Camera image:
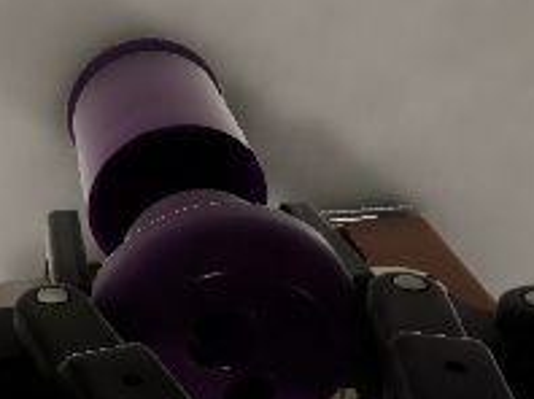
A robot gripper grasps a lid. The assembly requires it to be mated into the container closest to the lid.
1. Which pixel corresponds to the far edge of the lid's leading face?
(216, 310)
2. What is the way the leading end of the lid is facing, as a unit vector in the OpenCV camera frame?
[-0.05, -0.41, 0.91]
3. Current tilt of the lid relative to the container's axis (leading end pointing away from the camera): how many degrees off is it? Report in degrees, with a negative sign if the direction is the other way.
+1
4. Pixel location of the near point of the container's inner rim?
(153, 136)
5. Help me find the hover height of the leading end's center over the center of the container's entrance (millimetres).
32.7 mm
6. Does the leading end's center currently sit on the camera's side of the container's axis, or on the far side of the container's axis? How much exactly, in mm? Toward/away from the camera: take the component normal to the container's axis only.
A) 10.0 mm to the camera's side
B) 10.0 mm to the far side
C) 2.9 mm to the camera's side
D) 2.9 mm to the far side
A
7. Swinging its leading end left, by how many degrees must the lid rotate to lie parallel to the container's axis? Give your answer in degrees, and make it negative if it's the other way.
+1
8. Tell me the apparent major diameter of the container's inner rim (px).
169 px
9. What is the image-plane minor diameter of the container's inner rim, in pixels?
141 px
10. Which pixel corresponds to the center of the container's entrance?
(178, 206)
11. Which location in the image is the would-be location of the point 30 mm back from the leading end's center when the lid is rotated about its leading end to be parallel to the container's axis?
(235, 365)
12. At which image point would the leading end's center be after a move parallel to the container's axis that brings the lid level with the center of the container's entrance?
(166, 171)
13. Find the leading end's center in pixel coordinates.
(196, 254)
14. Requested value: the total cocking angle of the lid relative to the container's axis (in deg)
1°
